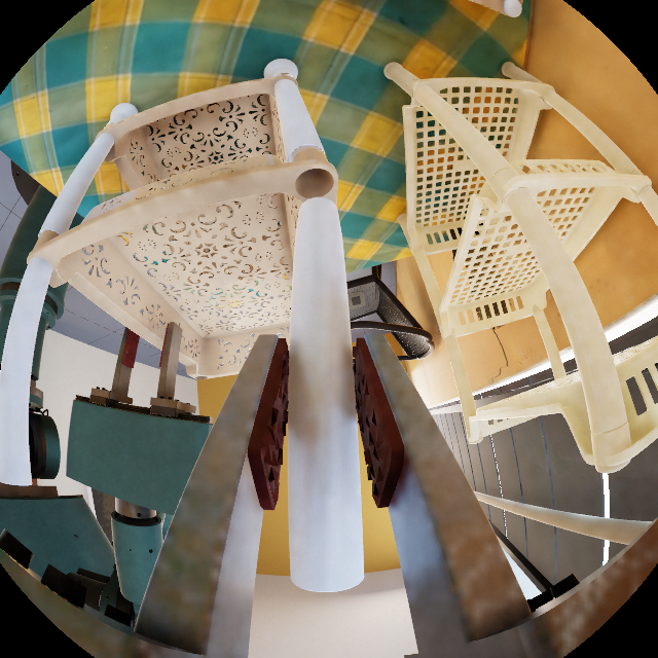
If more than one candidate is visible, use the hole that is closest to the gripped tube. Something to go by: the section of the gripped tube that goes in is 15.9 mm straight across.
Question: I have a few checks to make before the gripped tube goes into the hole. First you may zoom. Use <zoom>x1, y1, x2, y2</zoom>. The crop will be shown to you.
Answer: <zoom>200, 60, 460, 320</zoom>
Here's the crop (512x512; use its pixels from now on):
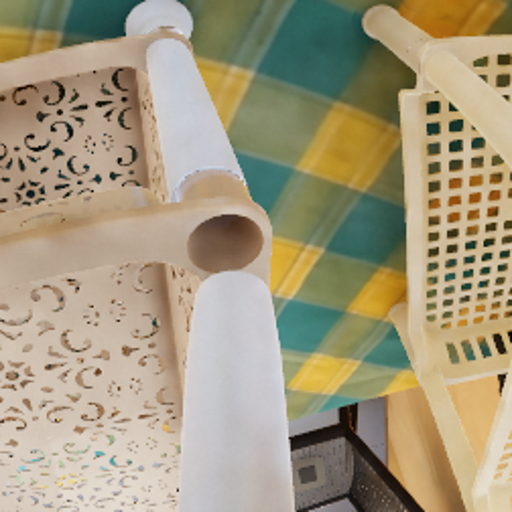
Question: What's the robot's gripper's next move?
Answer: Tilt the gripped tube's back end 8° right and 6° farther from the camera, pivoting on its leading end. Move the gripped tube 1.2 mm right and 3.7 mm closer to the camera. Then push it straight in.
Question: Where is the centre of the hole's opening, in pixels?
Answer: (225, 244)
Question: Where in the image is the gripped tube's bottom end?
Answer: (233, 298)
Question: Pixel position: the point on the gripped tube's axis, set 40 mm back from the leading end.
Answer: (235, 463)
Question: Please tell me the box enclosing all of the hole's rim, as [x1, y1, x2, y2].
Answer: [186, 214, 263, 273]
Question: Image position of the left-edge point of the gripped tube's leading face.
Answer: (196, 304)
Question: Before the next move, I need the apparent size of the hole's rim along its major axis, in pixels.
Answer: 78 px
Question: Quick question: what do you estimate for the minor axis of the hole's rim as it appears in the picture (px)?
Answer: 58 px
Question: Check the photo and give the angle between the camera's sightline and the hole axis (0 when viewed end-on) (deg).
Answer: 39°
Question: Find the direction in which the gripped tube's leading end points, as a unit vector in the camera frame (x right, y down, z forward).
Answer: [-0.03, -0.89, 0.45]
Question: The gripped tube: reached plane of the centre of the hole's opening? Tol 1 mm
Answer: No
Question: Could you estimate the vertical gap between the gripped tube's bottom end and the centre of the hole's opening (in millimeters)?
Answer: 13.2 mm
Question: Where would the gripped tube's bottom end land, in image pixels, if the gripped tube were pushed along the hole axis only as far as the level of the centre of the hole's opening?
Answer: (223, 258)
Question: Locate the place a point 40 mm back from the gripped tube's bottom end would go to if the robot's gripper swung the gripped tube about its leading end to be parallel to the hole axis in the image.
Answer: (274, 470)
